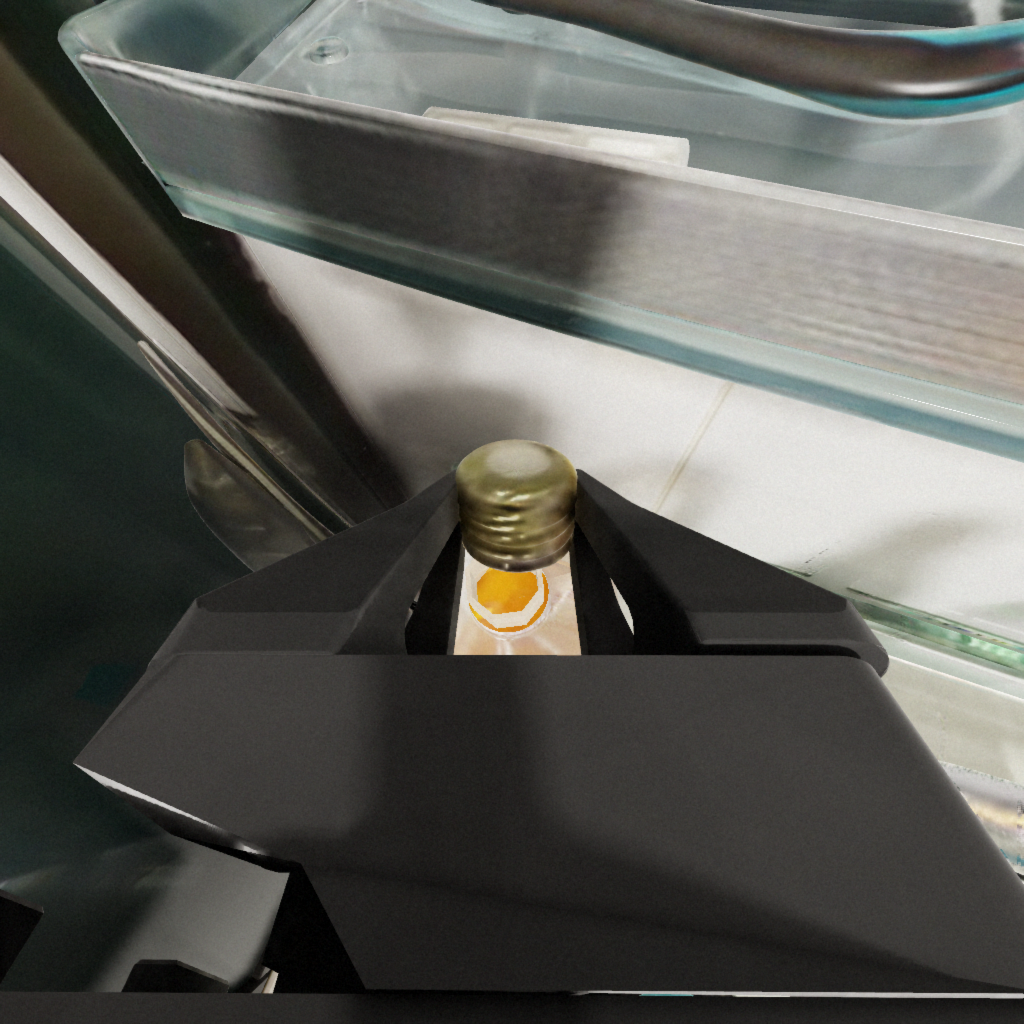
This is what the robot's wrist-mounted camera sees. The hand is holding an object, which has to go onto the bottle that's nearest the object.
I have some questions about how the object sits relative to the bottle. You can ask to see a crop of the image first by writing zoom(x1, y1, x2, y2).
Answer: zoom(340, 400, 610, 670)
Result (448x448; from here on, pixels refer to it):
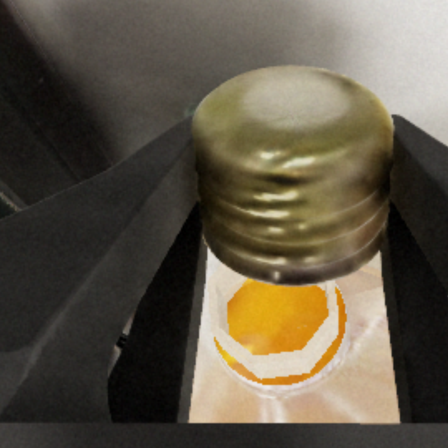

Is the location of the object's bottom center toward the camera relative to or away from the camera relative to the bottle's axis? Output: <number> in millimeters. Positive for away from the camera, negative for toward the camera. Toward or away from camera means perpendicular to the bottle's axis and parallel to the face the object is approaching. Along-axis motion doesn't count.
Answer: +6.3

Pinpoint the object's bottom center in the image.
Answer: (294, 215)

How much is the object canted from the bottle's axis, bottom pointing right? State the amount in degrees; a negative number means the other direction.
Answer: -8

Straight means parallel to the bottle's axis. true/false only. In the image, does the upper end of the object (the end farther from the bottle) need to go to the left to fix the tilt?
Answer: true

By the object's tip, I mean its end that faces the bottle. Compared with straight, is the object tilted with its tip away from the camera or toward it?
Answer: It's tilted with its tip toward the camera.

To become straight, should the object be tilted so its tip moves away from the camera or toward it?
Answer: It should be tilted so its tip moves away from the camera.

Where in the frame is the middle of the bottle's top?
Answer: (272, 296)

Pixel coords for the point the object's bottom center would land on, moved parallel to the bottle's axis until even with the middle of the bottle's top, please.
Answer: (299, 255)

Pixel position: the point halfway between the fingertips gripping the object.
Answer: (293, 149)

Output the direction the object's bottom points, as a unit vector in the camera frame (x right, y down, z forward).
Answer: [0.00, 0.75, 0.66]

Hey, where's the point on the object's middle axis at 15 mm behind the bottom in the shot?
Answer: (295, 137)

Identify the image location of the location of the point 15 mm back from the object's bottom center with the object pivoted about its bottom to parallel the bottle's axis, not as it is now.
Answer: (289, 175)

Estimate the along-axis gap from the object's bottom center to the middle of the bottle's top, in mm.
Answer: 19.4 mm
